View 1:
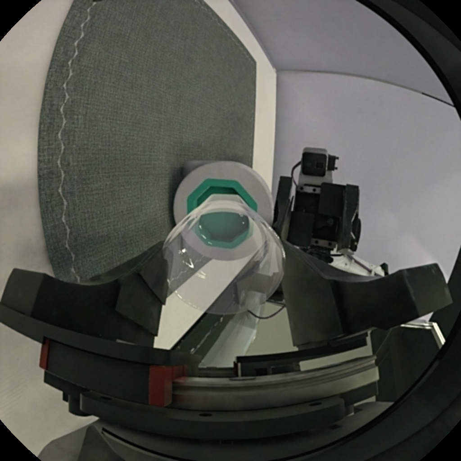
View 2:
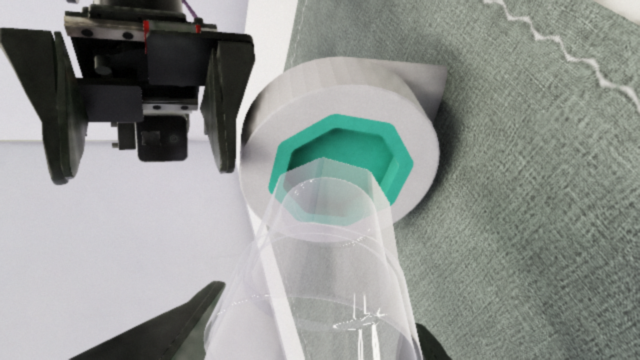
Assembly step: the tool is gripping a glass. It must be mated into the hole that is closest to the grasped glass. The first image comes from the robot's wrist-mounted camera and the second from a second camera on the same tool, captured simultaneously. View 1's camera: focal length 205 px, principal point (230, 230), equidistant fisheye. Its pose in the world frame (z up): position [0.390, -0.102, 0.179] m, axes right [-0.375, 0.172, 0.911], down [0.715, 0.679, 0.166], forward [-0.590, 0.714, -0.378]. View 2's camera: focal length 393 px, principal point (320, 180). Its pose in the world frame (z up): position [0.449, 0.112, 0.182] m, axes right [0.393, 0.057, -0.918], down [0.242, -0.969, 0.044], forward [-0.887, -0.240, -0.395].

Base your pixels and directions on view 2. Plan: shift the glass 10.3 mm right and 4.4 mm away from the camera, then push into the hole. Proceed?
No. Tilt the glass's rear end 11.7° right and 5.5° away from the camera, pivoting on its leading end. Then make that move, and guide it straight in.
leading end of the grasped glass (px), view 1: (224, 223)
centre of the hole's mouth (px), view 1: (220, 215)
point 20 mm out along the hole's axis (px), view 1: (215, 220)
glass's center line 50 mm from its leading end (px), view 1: (223, 243)
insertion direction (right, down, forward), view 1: [0.20, -0.36, 0.91]
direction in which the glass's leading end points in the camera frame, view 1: [-0.02, -0.37, 0.93]
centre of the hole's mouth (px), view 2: (341, 176)
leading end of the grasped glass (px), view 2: (329, 206)
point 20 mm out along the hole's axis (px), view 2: (346, 199)
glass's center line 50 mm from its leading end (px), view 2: (320, 278)
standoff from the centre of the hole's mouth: 27.0 mm
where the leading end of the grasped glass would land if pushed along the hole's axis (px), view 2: (323, 175)
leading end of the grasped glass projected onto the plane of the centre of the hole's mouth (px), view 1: (229, 215)
